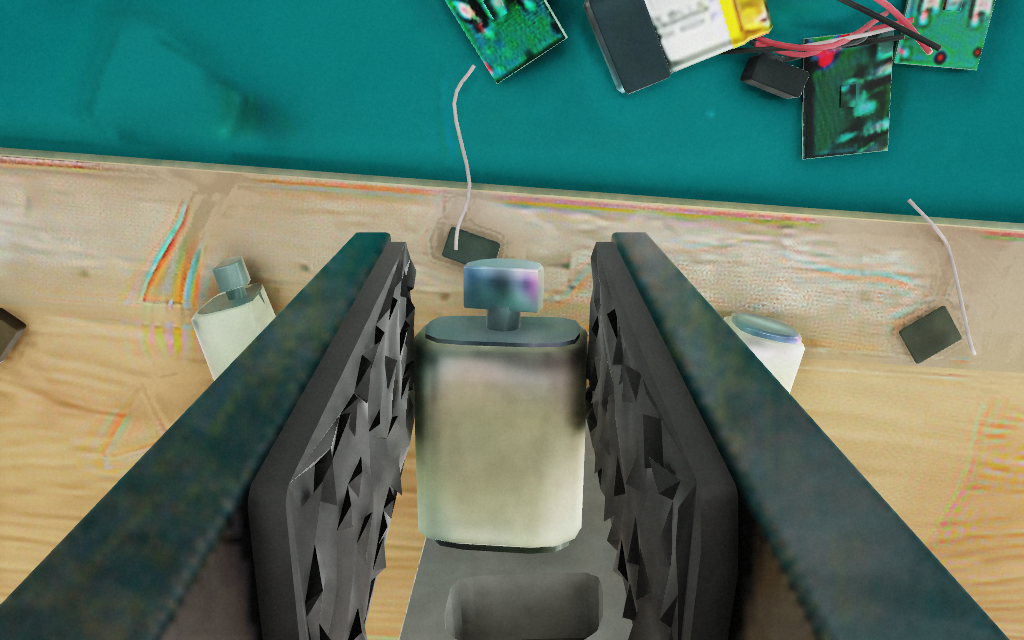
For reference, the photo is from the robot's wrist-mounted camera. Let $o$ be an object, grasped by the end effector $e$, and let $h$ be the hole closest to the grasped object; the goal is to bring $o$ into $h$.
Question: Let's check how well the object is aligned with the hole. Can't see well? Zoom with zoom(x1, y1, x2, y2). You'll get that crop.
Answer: zoom(210, 70, 780, 640)
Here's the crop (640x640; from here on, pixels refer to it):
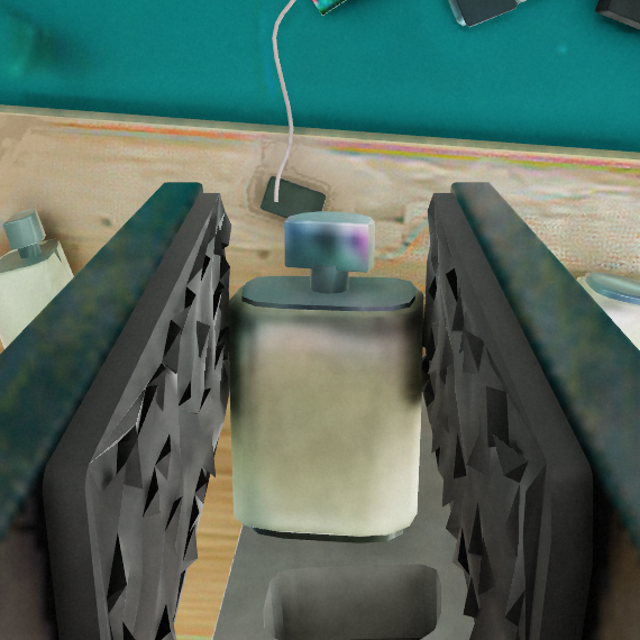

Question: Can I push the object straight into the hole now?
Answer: Not yet. Tilt the object's back end 3° left and 4° towards the camera, pivoting on its leading end. Move the object 2.5 mm right and 3.9 mm away from the camera. Then slide it straight in.

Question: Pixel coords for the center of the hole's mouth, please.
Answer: [353, 602]

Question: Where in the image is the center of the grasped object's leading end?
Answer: [326, 517]

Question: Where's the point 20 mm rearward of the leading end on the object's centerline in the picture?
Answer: [327, 346]

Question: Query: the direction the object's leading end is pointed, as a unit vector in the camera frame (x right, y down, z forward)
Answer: [-0.01, 0.97, 0.26]

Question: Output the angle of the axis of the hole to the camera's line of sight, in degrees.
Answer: 50

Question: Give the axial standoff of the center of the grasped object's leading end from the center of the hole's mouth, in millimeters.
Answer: 15.0

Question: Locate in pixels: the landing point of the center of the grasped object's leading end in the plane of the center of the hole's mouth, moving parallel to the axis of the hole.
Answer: [333, 626]

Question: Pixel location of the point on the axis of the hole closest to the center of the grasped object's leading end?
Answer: [347, 495]
